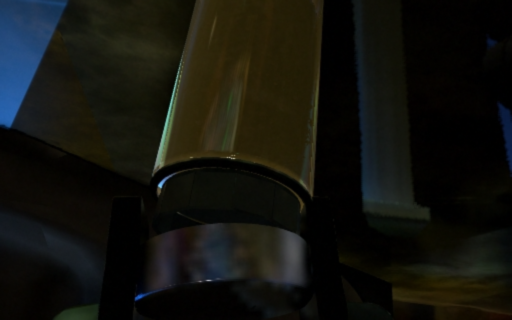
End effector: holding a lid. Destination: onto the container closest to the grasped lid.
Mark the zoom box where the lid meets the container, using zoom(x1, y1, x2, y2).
zoom(120, 40, 400, 320)
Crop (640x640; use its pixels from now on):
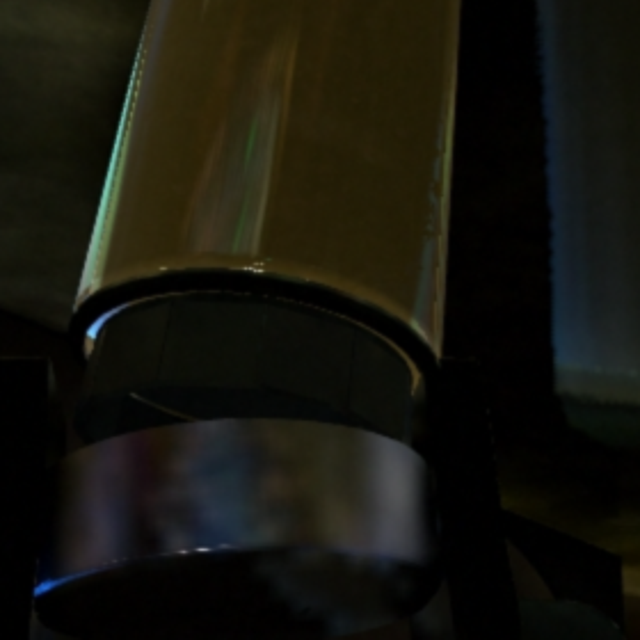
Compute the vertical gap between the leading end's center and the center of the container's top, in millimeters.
4.1 mm
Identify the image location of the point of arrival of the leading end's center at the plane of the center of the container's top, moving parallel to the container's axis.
(240, 458)
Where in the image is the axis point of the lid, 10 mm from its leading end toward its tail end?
(238, 583)
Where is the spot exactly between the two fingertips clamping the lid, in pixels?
(232, 380)
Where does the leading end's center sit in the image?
(235, 493)
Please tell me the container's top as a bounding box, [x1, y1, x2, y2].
[74, 379, 408, 508]
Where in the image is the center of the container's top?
(241, 452)
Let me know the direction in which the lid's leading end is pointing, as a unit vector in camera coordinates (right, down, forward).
[-0.06, -0.87, 0.50]
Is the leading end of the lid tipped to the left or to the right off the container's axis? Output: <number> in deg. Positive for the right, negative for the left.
-10
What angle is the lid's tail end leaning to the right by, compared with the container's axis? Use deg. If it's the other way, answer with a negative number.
10
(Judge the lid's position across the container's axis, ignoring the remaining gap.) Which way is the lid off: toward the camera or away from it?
Away from the camera, 1.9 mm.
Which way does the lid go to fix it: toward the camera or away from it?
Toward the camera, 1.9 mm.
